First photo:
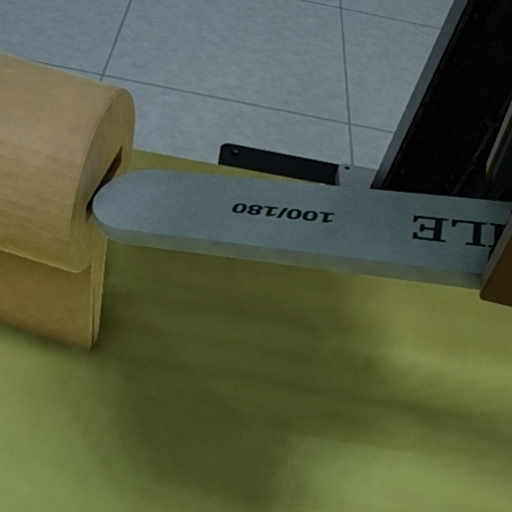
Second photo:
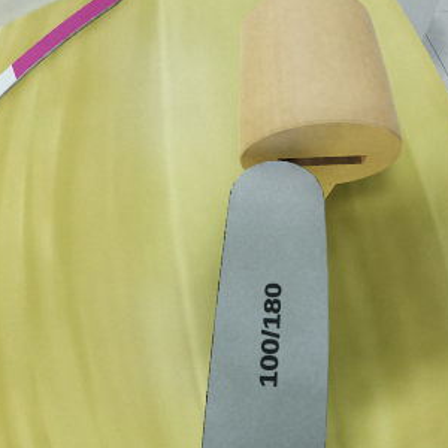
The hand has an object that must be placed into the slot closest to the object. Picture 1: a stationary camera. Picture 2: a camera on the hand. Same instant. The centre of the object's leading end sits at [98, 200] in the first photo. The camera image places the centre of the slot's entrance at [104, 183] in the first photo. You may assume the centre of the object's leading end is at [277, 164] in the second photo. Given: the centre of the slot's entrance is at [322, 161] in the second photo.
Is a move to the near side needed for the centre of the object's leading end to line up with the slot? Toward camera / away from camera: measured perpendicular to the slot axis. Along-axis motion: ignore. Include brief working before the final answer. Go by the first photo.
The first photo: leading end at [98, 200], slot at [104, 183]
The second photo: leading end at [277, 164], slot at [322, 161]
Let g be the gap along the axis, d the offset away from the first photo's camera, and s the offset downward in the first photo
s ≈ 3.5 mm
In the first photo it looks -0.3 mm out along the axis: 0.97 g + 0.24 d = -0.3
In the second photo it looks -9.7 mm across the axis (right is positive): 0.63 d - 0.78 s = -9.7
Solving: g = 2.4 mm, d = -11.1 mm
Final answer: No
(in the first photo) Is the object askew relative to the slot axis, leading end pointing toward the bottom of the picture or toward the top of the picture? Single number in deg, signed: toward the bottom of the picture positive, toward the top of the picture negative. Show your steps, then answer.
Leading end at [98, 200]
50 mm back along its center line: [359, 228]
If it were straight, that would be at [347, 275]
The difference has a component of 47.2 px toward the top of the picture
At about 5.58 px/mm, that's 47.2 / 5.58 = 8.5 mm
Its tail end leans asin(8.5 / 50) = 10° that way, so its leading end points toward the bottom of the picture
Final answer: +10
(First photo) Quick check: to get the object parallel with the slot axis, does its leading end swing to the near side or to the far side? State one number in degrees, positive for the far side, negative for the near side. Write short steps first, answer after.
If it were straight, the object would be seen about 76° from end-on
It's seen about 63° from end-on
Its tail end leans 76 - 63 = 13° to the near side, so its leading end points to the far side
Final answer: -13
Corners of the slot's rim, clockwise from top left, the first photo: [122, 144], [120, 164], [85, 225], [86, 205]
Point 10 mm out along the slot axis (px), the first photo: [149, 197]
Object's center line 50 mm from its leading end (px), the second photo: [266, 412]
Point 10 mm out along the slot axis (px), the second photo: [325, 202]
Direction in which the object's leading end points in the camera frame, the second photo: [0.07, -0.79, 0.61]
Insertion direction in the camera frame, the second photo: [-0.01, -0.93, 0.37]
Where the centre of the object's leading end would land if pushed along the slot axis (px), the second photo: [277, 154]
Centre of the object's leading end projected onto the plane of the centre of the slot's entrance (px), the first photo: [86, 196]
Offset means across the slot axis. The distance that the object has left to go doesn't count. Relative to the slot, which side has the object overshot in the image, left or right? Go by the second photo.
Left
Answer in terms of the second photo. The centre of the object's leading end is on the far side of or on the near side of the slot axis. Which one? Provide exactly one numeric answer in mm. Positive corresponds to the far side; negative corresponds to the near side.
-5.7
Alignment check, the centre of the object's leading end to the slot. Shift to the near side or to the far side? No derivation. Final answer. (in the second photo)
Far side
